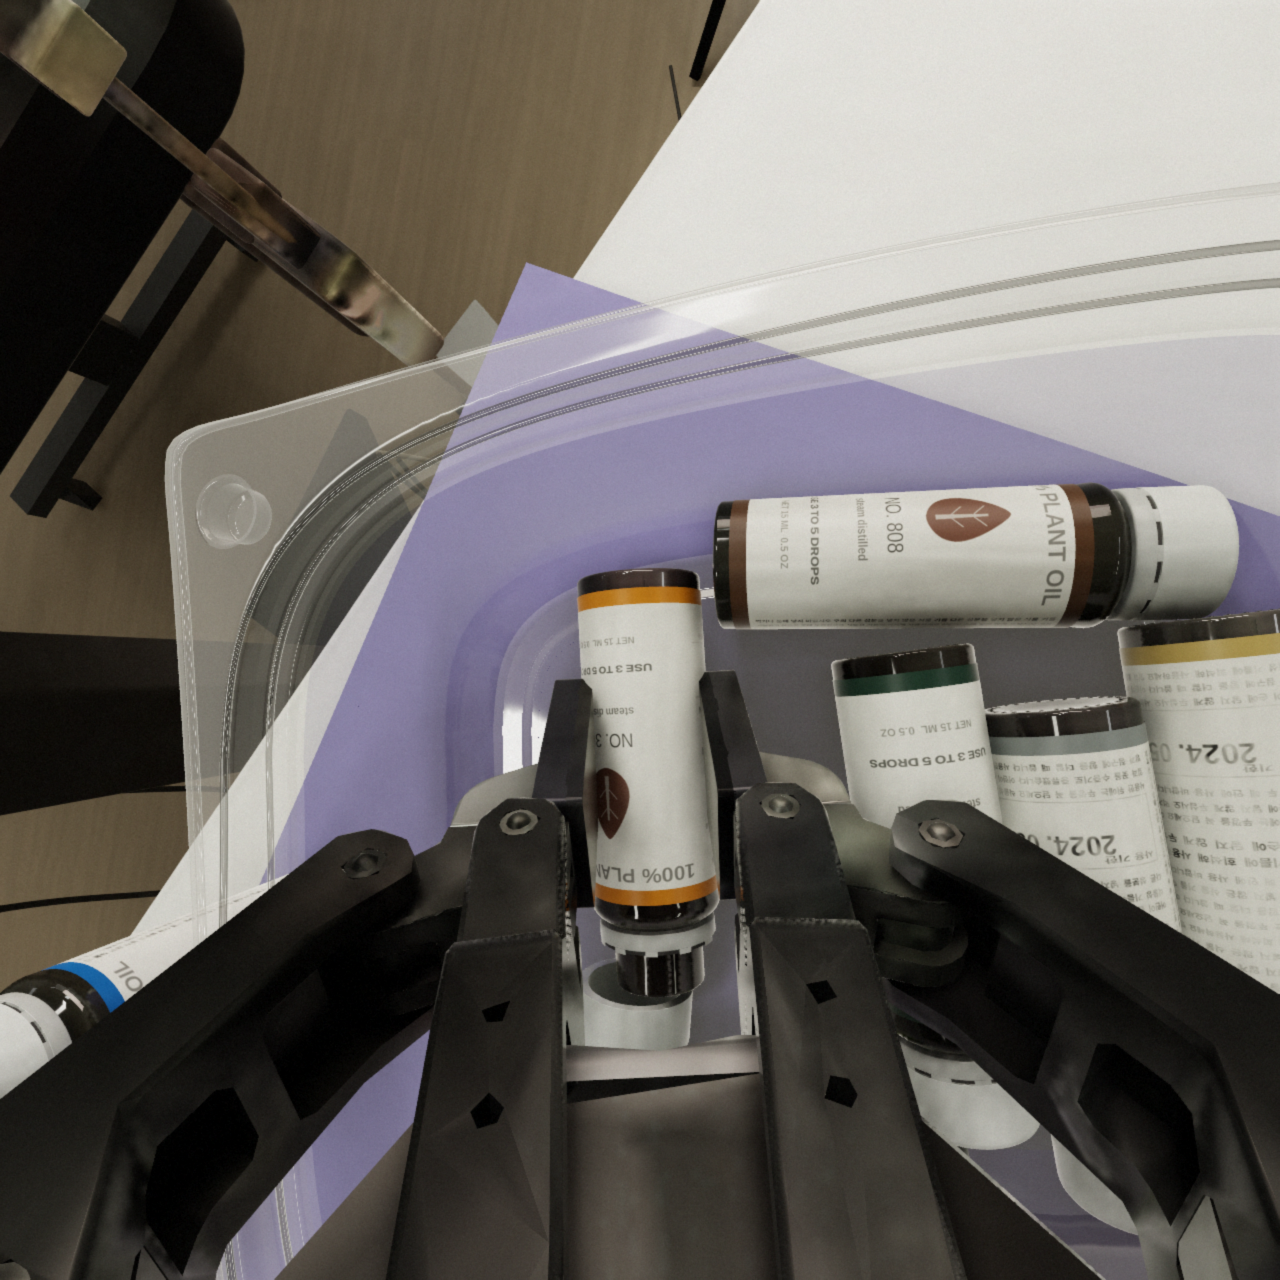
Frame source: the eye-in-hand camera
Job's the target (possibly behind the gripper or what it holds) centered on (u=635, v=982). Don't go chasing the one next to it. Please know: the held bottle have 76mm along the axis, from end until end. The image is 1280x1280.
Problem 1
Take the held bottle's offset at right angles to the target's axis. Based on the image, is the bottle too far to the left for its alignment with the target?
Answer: No
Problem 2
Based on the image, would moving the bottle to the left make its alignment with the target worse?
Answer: No
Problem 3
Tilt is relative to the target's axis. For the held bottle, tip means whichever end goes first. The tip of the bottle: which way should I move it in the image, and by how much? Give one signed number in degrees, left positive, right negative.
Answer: 7°
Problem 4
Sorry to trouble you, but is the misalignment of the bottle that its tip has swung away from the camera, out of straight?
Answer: No
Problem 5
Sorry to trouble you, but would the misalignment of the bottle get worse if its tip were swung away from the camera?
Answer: No
